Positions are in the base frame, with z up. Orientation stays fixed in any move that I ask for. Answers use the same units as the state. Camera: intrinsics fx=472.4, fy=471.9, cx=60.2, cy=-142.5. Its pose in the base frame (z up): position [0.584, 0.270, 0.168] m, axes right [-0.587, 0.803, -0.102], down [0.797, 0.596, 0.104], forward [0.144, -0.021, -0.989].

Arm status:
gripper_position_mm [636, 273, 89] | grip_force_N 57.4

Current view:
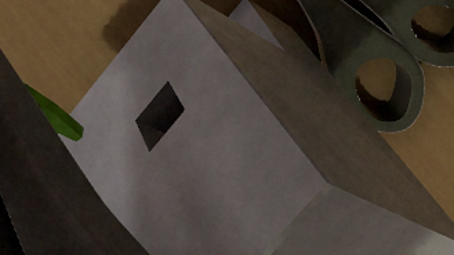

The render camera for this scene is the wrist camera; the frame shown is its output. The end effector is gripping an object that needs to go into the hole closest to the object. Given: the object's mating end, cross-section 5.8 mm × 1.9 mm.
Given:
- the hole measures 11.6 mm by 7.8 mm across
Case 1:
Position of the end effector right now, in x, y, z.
[636, 273, 89]

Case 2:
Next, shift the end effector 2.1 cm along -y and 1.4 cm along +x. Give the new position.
[650, 252, 89]

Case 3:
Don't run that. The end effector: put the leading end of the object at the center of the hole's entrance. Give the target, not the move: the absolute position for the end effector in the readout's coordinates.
[629, 287, 78]
